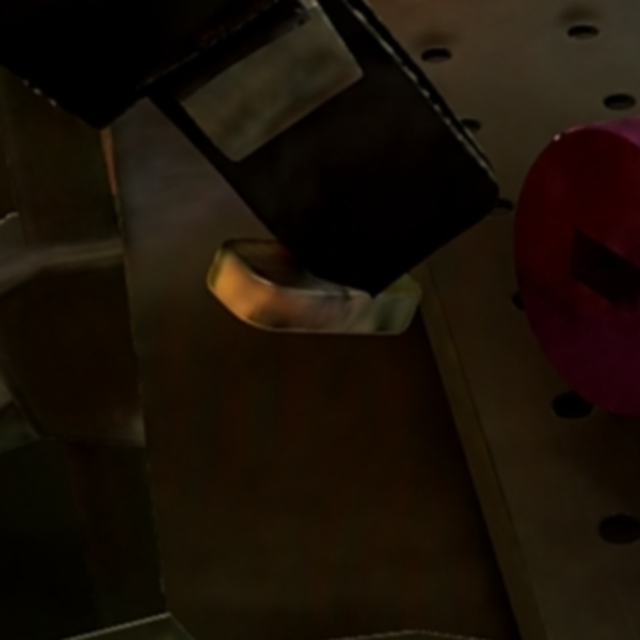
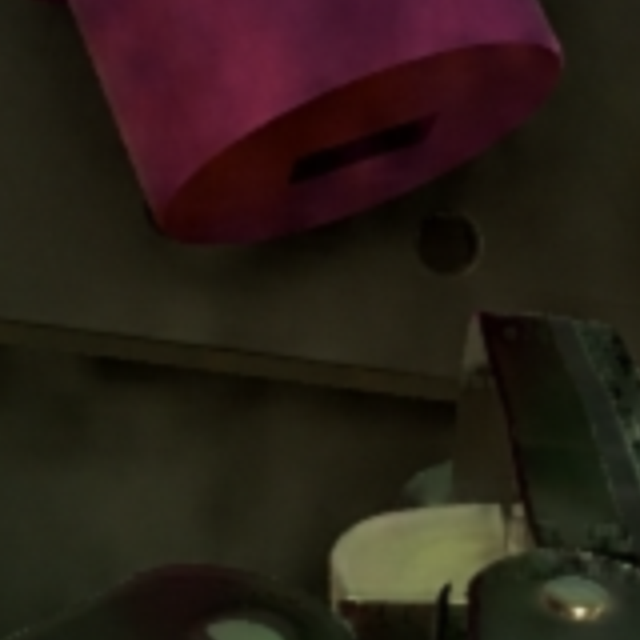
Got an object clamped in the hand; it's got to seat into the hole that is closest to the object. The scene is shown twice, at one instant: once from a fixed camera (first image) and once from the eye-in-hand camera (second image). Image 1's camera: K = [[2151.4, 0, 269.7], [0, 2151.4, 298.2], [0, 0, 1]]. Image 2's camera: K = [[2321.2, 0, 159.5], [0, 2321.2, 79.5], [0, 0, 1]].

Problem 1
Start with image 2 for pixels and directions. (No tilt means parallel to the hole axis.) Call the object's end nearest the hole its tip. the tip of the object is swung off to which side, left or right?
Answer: left
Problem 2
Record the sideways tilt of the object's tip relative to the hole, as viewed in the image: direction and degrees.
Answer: Left, 9°
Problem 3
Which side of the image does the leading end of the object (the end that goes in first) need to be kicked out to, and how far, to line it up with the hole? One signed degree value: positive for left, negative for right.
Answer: -9°
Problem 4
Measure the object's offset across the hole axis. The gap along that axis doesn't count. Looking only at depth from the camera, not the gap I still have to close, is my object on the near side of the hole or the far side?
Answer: It's on the near side.
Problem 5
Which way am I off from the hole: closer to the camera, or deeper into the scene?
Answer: Closer to the camera.
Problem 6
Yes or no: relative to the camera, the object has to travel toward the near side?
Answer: No
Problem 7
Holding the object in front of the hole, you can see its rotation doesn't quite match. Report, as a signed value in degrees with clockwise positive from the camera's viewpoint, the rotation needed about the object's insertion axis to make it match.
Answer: -7 degrees
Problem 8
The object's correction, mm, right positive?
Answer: 5 mm
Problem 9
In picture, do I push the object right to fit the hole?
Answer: Yes
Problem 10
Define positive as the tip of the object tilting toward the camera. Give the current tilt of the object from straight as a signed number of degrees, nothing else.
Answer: -14
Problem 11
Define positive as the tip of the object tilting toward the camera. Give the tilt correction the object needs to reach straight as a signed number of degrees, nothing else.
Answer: 14
